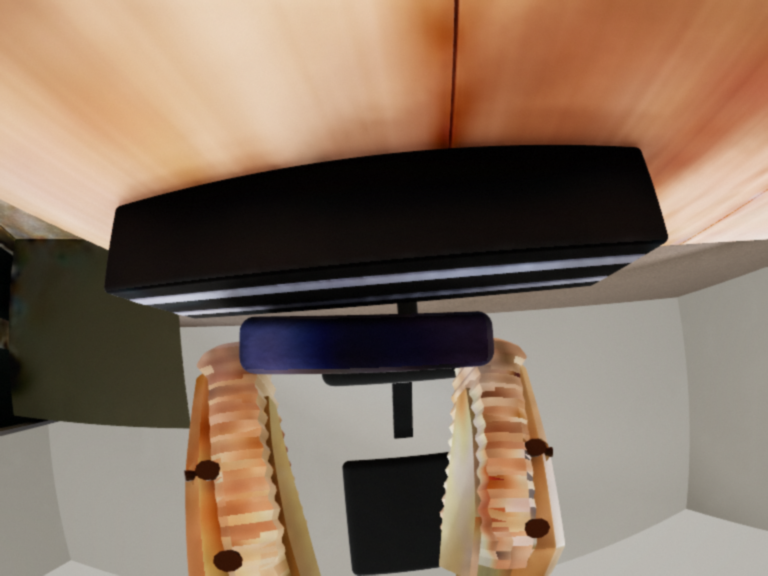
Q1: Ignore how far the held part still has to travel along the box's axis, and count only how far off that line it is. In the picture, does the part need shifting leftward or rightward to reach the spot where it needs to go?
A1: It needs shifting rightward.
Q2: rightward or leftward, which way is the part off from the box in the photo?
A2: leftward
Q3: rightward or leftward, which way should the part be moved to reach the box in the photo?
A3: rightward
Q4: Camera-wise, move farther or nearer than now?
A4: Nearer
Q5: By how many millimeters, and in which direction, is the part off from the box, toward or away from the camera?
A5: 27.4 mm away from the camera
